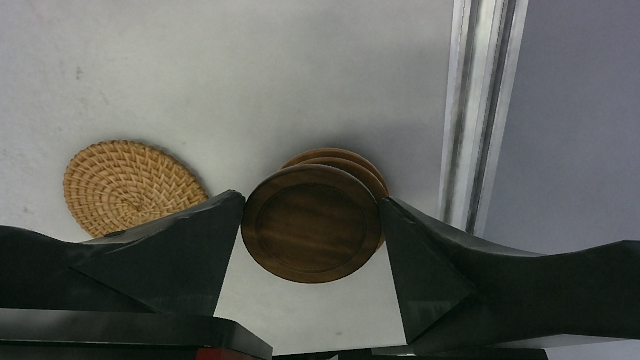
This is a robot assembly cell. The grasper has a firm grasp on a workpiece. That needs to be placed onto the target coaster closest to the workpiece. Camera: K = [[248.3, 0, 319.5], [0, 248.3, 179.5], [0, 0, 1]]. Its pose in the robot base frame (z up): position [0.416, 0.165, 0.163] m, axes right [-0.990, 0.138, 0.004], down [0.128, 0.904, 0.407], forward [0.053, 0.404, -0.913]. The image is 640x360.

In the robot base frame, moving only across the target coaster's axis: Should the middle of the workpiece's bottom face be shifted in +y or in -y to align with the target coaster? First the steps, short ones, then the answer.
Move right ≈ 11.0 mm, along [-0.99, 0.13, 0.00]
Move away from the camera ≈ 1.8 mm, along [0.13, 0.99, 0.00]
y: 11.0 × 0.13 + 1.8 × 0.99 = 3.2 mm
So: +y
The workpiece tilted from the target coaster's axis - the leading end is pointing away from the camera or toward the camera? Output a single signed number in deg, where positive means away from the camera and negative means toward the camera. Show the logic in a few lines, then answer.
Leading end at [311, 226]
10 mm back along its center line: [311, 235]
If it were straight, that would be at [311, 235]
The difference has a component of 0.3 px away from the camera
At about 1.3 px/mm, that's 0.3 / 1.3 = 0.2 mm
Its back end leans asin(0.2 / 10) = 1° that way, so its leading end points toward the camera
So: -1
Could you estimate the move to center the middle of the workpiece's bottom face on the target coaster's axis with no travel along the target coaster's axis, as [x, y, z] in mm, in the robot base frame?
[-10.7, 3.3, 0.0]
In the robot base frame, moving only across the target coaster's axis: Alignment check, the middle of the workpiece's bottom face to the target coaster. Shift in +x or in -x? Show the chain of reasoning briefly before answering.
Move right ≈ 11.0 mm, along [-0.99, 0.13, 0.00]
Move away from the camera ≈ 1.8 mm, along [0.13, 0.99, 0.00]
x: 11.0 × -0.99 + 1.8 × 0.13 = -10.7 mm
So: -x
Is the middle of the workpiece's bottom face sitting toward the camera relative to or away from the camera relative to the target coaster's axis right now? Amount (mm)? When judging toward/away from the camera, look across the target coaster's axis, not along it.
toward, 1.8 mm
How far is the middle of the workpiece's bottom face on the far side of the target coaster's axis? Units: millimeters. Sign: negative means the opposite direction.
-1.8
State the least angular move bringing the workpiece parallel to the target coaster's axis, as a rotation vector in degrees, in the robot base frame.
[1, 0, 0]
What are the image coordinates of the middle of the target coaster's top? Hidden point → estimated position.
[327, 222]
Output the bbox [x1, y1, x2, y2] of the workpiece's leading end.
[243, 163, 379, 276]
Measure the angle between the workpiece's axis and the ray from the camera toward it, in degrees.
36°
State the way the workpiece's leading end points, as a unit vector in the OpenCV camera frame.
[0.00, -0.43, 0.90]
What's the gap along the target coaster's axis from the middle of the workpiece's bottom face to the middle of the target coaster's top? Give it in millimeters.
7.8 mm
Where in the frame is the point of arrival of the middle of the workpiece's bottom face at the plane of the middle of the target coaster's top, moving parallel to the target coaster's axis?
[311, 219]
